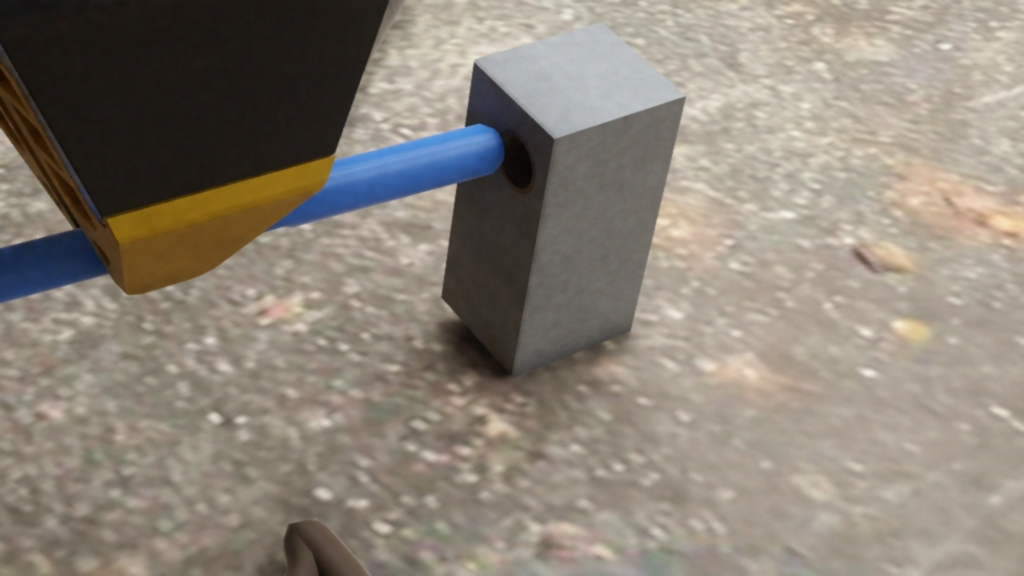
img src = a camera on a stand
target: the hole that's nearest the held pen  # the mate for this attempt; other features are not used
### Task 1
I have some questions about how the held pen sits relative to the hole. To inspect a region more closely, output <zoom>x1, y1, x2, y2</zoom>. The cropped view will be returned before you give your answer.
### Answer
<zoom>360, 40, 570, 250</zoom>
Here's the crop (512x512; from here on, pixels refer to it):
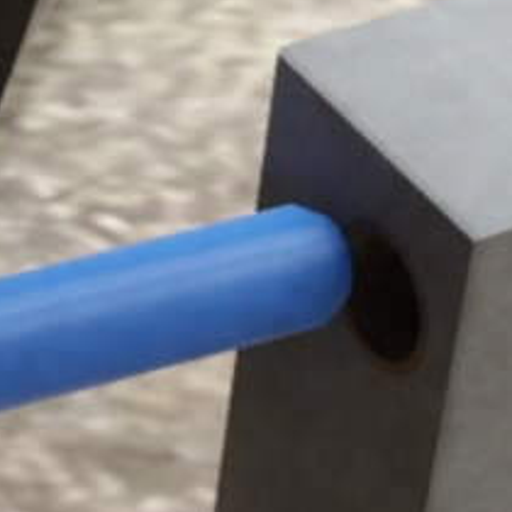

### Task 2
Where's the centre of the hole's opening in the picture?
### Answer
x=380, y=297

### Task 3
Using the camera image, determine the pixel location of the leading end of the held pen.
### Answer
x=324, y=260

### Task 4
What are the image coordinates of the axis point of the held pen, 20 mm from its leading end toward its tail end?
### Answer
x=90, y=321

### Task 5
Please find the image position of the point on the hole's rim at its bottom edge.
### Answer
x=401, y=363

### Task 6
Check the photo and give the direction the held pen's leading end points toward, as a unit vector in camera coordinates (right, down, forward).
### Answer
[0.82, -0.26, 0.52]

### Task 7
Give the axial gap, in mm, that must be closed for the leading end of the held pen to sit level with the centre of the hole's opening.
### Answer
2.4 mm

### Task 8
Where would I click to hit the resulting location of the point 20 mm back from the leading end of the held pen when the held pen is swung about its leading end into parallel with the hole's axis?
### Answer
x=91, y=335

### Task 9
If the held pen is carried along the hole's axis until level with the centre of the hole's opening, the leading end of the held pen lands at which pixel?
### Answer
x=351, y=251

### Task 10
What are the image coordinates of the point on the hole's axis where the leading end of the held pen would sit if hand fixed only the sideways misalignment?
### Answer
x=353, y=306

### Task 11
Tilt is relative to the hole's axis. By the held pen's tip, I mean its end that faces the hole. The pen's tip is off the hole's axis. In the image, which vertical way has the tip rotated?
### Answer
Down

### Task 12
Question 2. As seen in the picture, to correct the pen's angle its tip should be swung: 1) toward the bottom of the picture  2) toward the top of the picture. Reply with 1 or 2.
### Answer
2

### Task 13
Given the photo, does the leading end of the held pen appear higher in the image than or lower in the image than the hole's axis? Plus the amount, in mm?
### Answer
Higher, 3.8 mm

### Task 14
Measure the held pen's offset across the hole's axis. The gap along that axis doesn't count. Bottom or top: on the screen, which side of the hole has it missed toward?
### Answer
top

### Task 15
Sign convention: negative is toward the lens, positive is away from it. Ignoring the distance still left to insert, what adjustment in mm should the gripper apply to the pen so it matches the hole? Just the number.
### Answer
-1.9

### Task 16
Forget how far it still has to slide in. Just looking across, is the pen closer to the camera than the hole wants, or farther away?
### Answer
farther away

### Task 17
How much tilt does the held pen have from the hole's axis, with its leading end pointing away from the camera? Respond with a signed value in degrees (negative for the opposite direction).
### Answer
1.3
